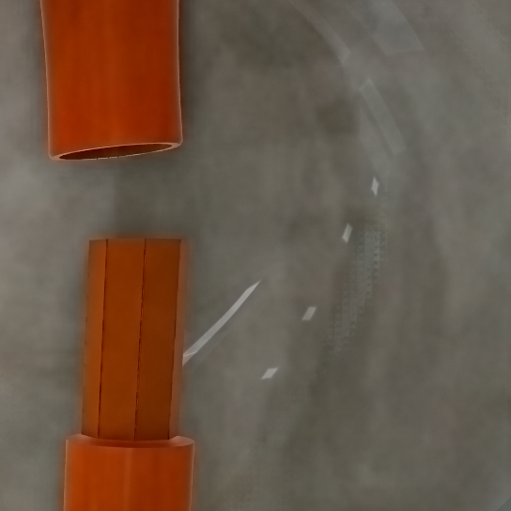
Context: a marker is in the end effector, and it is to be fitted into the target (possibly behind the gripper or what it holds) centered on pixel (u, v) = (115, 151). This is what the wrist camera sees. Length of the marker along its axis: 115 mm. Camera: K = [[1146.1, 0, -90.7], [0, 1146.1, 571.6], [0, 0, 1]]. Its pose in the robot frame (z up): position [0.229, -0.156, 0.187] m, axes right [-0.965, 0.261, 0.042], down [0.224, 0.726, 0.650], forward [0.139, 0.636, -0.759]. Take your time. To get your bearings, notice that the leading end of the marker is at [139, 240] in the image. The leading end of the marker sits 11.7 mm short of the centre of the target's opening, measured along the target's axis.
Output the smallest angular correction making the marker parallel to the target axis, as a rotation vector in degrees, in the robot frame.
[-1, -2, 5]

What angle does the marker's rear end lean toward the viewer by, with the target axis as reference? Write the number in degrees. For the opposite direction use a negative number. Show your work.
If it were straight, the marker would be seen about 89° from end-on
It's seen about 88° from end-on
Its rear end leans 89 - 88 = 1° toward the viewer, so its leading end points away from the viewer
So: 1

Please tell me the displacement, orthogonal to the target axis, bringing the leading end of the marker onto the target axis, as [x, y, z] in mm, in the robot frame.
[2.7, -0.2, -0.6]

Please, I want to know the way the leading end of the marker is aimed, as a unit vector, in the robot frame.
[-0.26, -0.86, -0.45]

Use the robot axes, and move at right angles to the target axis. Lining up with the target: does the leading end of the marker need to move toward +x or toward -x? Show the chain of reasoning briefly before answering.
Move to the right ≈ -2.8 mm, along [-0.98, 0.10, 0.17]
Move away from the viewer ≈ 0.2 mm, along [-0.10, 0.47, -0.88]
x: -2.8 × -0.98 + 0.2 × -0.1 = 2.7 mm
So: +x

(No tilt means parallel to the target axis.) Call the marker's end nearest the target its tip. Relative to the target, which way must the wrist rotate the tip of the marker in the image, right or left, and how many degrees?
Left, 5 degrees

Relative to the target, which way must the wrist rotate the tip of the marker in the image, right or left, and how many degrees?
Left, 5 degrees

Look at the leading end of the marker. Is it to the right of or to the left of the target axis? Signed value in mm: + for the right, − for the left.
2.8

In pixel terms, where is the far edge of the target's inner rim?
[115, 156]

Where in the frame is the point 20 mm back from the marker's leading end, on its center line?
[131, 389]

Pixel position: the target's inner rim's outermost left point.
[58, 157]

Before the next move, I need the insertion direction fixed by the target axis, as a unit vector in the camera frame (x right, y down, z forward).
[-0.08, -0.97, -0.24]

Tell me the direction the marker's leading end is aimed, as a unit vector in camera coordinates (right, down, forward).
[0.00, -0.97, -0.24]

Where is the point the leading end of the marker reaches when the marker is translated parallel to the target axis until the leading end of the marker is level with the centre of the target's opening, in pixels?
[136, 149]
